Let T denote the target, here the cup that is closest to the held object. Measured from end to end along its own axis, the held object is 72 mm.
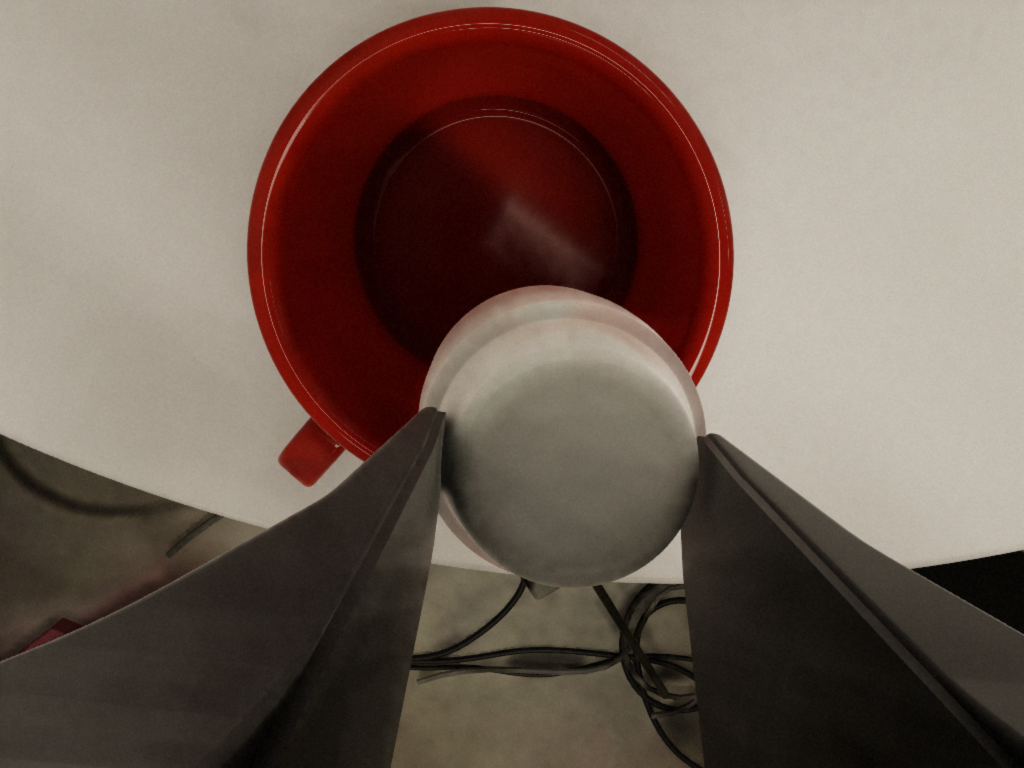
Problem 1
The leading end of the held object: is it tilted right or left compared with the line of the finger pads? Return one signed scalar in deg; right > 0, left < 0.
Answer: -1
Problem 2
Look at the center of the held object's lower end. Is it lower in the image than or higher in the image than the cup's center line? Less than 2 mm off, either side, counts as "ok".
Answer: Lower
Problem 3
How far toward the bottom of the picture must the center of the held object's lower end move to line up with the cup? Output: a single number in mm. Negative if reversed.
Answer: -25.7
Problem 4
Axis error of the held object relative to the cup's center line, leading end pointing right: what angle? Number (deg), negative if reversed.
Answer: 0
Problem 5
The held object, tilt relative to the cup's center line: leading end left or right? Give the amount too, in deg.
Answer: 0 deg
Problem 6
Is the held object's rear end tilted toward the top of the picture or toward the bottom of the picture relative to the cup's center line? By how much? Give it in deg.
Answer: 1 deg up
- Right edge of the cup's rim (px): (714,266)
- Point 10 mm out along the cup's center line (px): (492,271)
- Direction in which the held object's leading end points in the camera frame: [-0.01, -0.18, 0.98]
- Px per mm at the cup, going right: 5.3
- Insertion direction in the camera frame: [0.00, -0.20, 0.98]
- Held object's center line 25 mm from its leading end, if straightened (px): (549,439)
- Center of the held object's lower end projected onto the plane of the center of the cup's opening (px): (543,400)
